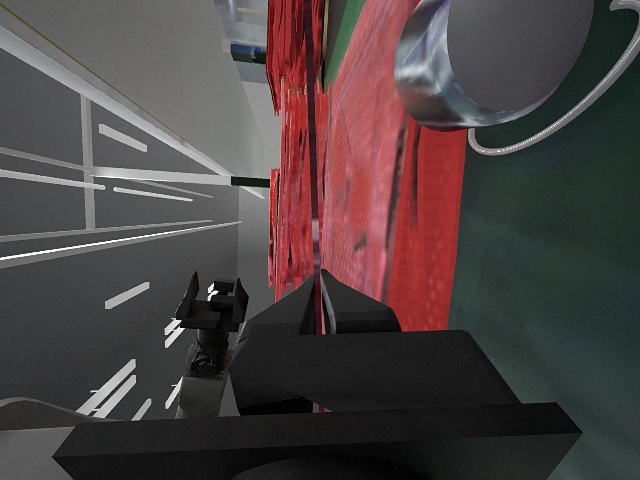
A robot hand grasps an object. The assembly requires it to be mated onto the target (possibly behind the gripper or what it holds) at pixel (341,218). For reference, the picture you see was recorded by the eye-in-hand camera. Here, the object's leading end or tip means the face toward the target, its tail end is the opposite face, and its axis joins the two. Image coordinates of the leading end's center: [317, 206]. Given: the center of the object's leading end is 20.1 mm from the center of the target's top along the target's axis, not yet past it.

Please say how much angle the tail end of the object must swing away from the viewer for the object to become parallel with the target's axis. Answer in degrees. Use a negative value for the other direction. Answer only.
-6.8

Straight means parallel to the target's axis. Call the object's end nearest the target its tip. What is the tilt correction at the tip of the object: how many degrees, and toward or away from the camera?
6.8° away from the camera

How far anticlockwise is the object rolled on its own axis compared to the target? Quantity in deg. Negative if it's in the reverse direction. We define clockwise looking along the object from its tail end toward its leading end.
-4.3

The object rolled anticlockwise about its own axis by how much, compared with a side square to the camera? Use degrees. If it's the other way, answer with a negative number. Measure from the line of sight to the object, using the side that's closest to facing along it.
-3.0

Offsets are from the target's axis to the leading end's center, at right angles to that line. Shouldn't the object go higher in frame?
No

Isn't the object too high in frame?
Yes

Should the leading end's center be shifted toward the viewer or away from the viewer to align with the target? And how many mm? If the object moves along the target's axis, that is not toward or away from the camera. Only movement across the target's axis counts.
Hard to tell from this view: somewhere between 5 mm toward and 11 mm away. A closer look or another angle would help.

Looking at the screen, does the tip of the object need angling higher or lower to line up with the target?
Lower

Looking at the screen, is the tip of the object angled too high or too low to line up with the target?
Too high

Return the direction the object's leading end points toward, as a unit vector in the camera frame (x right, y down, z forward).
[1.00, -0.03, 0.01]

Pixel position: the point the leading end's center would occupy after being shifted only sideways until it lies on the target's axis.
[317, 217]

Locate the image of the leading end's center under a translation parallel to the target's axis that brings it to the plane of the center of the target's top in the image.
[341, 208]
